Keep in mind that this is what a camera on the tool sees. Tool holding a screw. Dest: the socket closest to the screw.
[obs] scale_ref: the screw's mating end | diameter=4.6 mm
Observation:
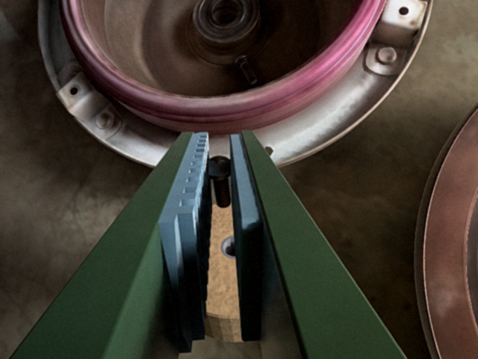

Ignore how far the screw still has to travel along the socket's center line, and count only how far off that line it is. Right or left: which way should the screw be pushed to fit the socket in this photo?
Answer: It should be pushed to the right.

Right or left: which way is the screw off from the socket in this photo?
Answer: It's off to the left.

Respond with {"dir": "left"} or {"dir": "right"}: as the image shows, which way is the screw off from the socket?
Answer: {"dir": "left"}

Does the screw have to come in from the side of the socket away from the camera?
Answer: Yes

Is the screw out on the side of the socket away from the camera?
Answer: Yes
